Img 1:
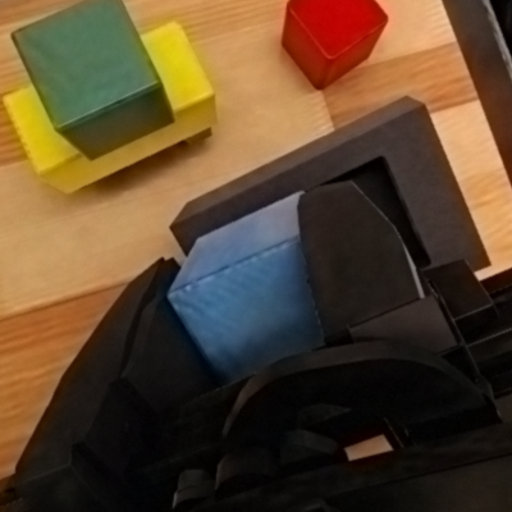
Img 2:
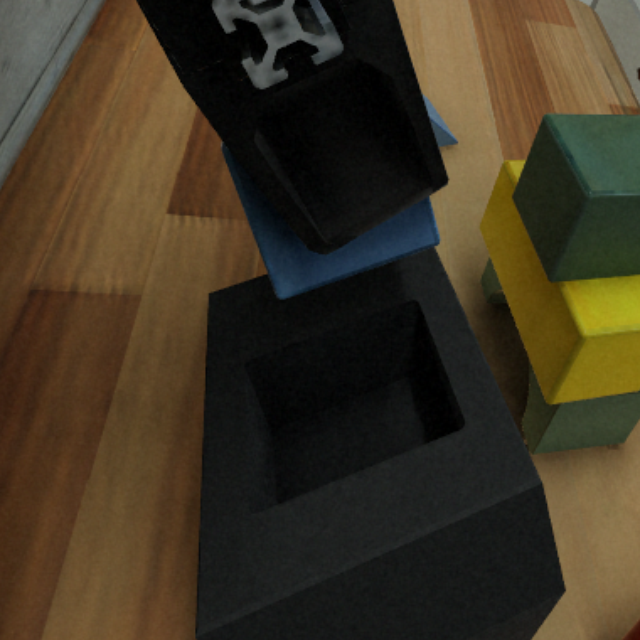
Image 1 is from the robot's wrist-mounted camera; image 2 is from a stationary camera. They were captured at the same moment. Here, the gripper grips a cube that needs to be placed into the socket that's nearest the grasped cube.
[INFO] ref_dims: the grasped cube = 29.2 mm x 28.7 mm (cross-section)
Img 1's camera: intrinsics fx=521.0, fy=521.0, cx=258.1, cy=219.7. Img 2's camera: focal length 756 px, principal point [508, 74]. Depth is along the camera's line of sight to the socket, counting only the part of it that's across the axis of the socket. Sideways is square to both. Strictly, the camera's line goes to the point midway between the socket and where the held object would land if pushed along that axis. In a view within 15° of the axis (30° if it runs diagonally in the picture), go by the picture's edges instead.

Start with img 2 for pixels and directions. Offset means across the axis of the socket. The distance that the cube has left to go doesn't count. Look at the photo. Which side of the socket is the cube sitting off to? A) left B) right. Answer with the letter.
B
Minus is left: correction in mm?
-9 mm
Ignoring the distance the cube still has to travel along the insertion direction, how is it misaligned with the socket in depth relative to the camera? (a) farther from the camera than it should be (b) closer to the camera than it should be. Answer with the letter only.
a
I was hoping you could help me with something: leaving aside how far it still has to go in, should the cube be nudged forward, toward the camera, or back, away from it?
forward
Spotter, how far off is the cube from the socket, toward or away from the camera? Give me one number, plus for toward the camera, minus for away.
-17 mm
